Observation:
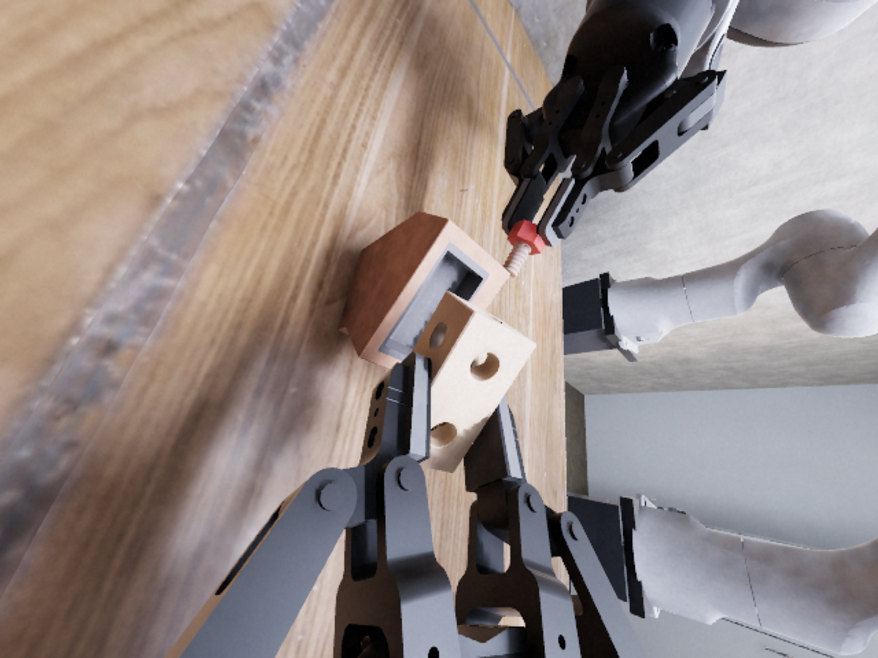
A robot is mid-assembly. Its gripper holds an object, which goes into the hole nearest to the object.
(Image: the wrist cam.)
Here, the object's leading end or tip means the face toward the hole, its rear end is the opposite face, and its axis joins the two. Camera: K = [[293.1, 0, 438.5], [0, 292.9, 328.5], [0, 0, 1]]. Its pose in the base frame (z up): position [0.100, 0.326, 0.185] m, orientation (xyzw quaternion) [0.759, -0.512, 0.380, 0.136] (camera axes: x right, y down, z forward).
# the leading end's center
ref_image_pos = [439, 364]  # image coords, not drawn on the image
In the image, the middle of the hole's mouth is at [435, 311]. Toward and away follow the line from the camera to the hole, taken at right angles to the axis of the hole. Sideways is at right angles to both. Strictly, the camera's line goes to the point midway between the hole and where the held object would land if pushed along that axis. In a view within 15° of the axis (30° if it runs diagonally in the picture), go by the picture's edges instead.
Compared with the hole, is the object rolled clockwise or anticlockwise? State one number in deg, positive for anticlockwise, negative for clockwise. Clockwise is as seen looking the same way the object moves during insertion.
5

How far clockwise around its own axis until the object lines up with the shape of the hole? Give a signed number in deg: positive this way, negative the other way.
5

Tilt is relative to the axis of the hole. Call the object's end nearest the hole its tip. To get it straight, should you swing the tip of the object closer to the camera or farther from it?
closer

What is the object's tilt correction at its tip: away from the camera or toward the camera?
The tip needs 10° toward the camera.

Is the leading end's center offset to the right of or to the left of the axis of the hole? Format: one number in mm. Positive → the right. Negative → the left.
-17.4

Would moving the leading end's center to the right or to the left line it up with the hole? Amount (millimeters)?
17.4 mm right

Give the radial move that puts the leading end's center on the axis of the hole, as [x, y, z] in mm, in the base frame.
[12.4, -8.9, 10.2]

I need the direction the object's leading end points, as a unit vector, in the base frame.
[0.64, -0.18, -0.74]

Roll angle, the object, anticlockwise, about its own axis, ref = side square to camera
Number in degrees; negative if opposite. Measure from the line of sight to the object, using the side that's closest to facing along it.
31
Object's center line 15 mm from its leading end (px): [449, 381]
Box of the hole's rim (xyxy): [384, 250, 483, 363]
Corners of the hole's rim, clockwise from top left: [447, 250], [483, 278], [425, 363], [384, 345]
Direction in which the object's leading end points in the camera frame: [-0.29, -0.35, 0.89]
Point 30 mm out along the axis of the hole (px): [461, 334]
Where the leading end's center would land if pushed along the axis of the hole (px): [407, 326]
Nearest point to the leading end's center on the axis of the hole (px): [472, 344]
